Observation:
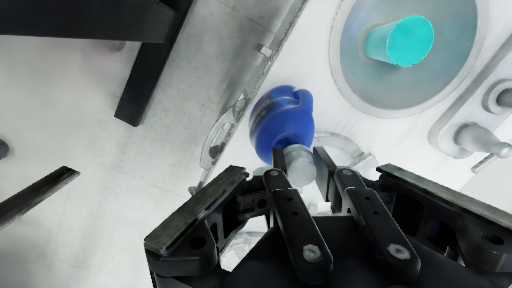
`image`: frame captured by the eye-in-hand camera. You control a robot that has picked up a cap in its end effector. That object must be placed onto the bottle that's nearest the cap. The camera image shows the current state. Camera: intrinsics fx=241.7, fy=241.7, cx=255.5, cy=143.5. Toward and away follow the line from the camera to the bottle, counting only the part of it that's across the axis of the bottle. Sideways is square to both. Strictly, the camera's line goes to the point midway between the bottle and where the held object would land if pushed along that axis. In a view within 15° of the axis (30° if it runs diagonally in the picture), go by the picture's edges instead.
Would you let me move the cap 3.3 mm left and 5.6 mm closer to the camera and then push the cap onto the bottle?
Not yet. Swing the cap's tail end 4 degrees farther from the camera, pivoting on its leading end. Then make that move, and guide it straight on.
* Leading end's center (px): [296, 159]
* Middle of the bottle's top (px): [288, 152]
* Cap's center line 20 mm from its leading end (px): [301, 171]
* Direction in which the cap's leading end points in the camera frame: [0.00, -0.31, 0.95]
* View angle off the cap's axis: 24 degrees
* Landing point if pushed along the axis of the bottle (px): [295, 157]
